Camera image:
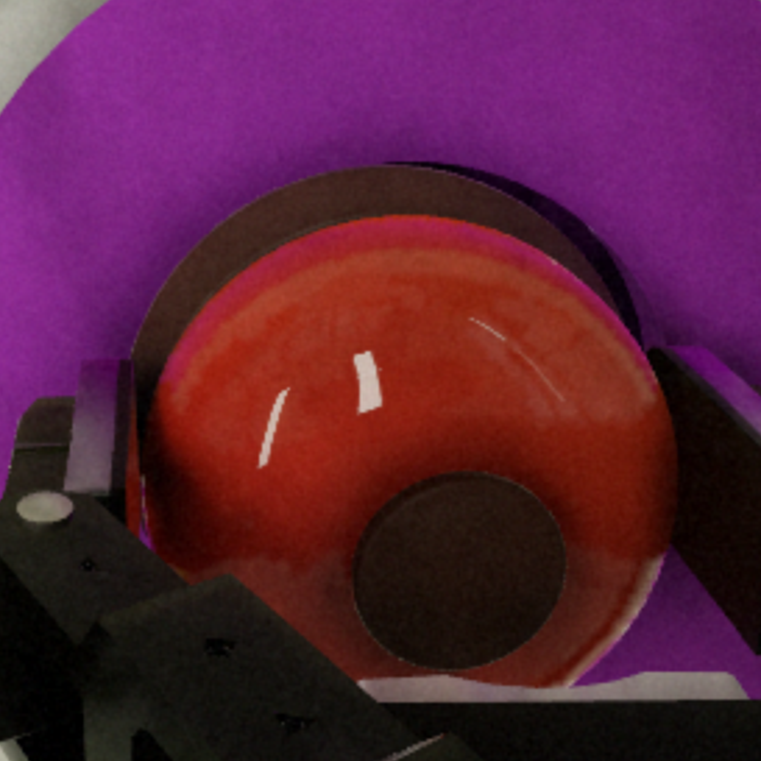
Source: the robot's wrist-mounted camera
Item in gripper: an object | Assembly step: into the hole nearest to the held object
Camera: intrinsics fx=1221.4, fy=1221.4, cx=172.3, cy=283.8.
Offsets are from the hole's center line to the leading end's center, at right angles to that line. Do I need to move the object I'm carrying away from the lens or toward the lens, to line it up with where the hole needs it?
I need to move it away from the lens.

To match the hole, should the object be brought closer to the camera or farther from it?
Farther

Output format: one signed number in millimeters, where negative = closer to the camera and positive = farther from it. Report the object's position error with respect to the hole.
-2.1

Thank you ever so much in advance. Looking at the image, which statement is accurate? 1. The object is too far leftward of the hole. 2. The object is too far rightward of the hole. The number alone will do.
1

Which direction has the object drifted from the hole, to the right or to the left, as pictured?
It has drifted to the left.

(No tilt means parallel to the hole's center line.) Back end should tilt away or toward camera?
toward

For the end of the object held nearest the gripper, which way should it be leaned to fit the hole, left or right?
left
